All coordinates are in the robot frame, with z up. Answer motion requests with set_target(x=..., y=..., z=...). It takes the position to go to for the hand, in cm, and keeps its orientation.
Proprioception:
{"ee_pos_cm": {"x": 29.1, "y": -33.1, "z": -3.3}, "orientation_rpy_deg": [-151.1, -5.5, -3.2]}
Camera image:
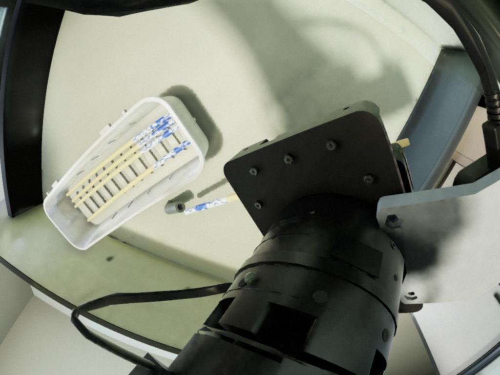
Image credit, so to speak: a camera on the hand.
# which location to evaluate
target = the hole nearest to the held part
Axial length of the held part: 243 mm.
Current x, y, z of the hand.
{"x": 29.1, "y": -33.1, "z": -3.3}
